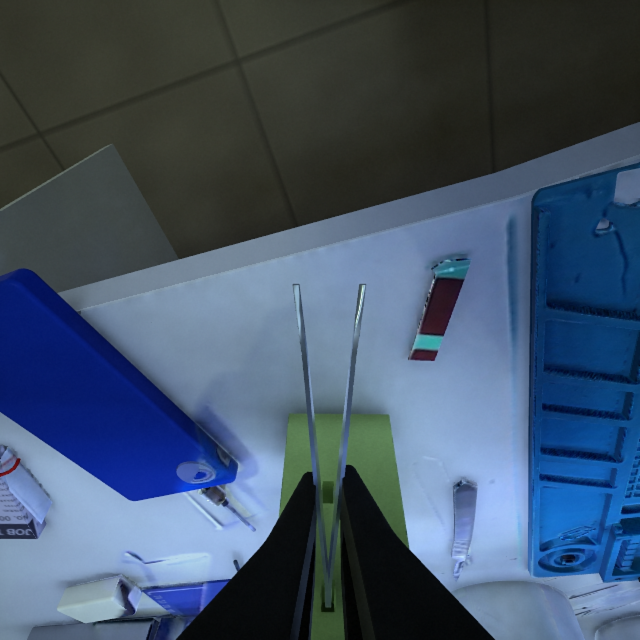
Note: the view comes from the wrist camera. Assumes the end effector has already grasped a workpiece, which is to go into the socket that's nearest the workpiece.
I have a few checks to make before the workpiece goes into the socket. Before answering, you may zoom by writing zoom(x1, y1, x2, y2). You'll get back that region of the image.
zoom(280, 540, 380, 640)
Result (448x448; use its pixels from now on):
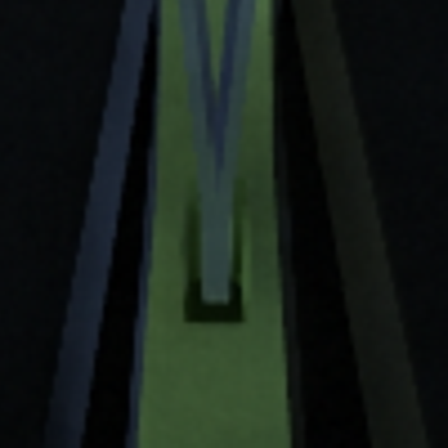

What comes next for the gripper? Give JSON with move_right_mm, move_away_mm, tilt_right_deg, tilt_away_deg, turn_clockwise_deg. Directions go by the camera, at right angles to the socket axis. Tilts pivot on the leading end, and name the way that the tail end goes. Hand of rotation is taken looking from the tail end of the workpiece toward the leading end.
{"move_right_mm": 0.0, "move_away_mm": 1.6, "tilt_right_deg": 1, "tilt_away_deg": -5, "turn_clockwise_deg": 0}

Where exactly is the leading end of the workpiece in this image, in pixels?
(215, 267)

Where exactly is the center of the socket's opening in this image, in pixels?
(216, 248)

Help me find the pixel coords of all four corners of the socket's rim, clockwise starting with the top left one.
(182, 176), (250, 177), (252, 324), (180, 322)

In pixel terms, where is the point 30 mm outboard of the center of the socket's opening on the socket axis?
(219, 75)

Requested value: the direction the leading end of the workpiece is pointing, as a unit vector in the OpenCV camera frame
[0.01, 0.84, 0.54]

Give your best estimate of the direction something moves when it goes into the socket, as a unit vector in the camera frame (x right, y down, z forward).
[0.00, 0.79, 0.61]

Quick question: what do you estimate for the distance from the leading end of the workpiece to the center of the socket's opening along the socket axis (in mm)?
0.9 mm

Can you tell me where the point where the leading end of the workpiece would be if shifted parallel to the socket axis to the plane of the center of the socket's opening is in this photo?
(215, 271)

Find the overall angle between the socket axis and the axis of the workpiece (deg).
5 deg
